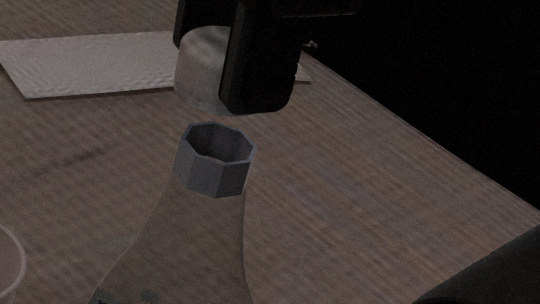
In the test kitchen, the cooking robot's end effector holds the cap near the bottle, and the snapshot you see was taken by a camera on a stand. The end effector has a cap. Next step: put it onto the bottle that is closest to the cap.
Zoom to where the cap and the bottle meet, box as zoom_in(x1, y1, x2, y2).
zoom_in(110, 10, 280, 180)
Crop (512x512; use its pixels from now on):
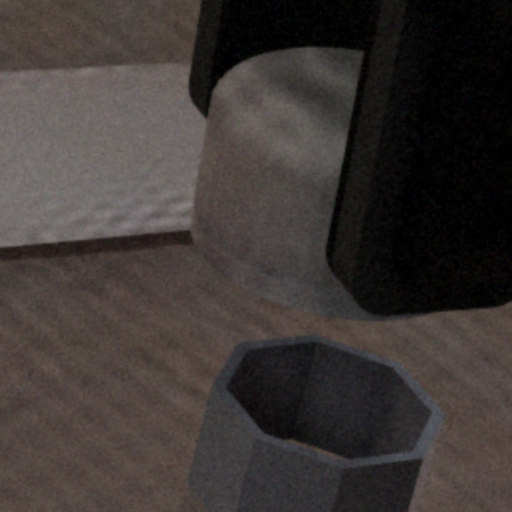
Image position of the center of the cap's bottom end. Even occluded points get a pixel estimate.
(333,247)
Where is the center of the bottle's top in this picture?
(329,399)
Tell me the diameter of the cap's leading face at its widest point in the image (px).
290 px
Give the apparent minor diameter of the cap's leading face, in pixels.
136 px
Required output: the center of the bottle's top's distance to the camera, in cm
49.3 cm
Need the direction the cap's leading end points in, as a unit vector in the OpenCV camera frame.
[-0.18, 0.85, 0.50]
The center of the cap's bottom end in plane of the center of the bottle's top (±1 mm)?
No
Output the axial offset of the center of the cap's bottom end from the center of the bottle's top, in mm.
17 mm
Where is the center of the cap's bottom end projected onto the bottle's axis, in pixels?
(363,272)
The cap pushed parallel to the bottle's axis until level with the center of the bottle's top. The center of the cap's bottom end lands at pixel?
(299,375)
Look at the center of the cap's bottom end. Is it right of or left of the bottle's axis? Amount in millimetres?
Left, 4 mm
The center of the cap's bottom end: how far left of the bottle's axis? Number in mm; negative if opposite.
4
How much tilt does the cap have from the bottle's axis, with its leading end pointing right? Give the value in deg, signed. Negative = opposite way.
3.4
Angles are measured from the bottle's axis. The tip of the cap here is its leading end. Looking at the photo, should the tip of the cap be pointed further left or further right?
It should be pointed further left.
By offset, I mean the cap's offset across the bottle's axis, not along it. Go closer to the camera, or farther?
Closer.
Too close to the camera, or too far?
Too far.
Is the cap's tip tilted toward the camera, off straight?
Yes.
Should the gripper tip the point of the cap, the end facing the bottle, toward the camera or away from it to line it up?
Away from it
